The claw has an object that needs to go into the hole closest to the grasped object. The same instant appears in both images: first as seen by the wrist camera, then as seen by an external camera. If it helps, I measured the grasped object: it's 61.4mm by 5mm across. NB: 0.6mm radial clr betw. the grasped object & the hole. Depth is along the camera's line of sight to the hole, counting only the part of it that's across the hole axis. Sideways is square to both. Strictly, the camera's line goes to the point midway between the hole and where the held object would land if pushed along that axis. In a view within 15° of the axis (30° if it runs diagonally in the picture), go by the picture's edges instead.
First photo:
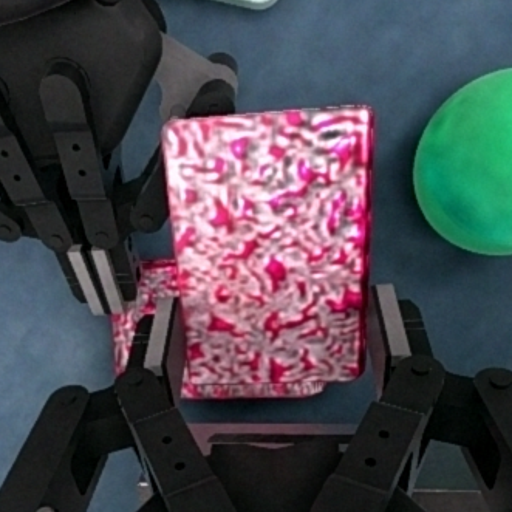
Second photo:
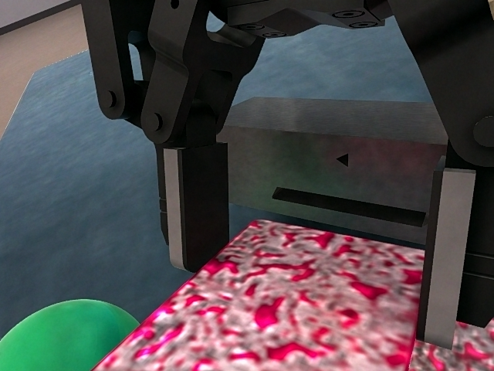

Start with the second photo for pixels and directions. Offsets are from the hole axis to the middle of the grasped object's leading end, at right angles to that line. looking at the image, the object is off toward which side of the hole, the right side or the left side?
the right side

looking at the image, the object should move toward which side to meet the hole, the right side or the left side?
the left side

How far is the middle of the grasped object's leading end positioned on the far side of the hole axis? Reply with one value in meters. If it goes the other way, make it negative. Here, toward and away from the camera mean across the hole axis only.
-0.004

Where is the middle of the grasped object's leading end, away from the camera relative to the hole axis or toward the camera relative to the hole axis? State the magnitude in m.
0.004 m toward

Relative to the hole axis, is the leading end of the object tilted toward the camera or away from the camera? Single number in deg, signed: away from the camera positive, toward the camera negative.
1

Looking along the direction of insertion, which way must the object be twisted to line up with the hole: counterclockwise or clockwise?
clockwise

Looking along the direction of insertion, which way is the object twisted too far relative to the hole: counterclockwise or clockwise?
counterclockwise

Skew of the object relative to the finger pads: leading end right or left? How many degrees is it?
1° right
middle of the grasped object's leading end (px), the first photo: (276, 382)
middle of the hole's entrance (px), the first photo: (290, 438)
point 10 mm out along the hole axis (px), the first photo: (289, 416)
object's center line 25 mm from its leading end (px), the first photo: (274, 318)
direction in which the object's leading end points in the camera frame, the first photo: [0.10, 0.86, 0.50]
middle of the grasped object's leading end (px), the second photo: (331, 236)
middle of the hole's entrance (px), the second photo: (342, 205)
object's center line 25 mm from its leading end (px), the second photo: (300, 281)
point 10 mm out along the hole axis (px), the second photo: (334, 217)
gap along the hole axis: 0.025 m
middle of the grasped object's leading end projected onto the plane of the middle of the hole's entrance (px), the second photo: (353, 202)
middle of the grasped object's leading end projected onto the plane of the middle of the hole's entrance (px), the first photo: (278, 441)
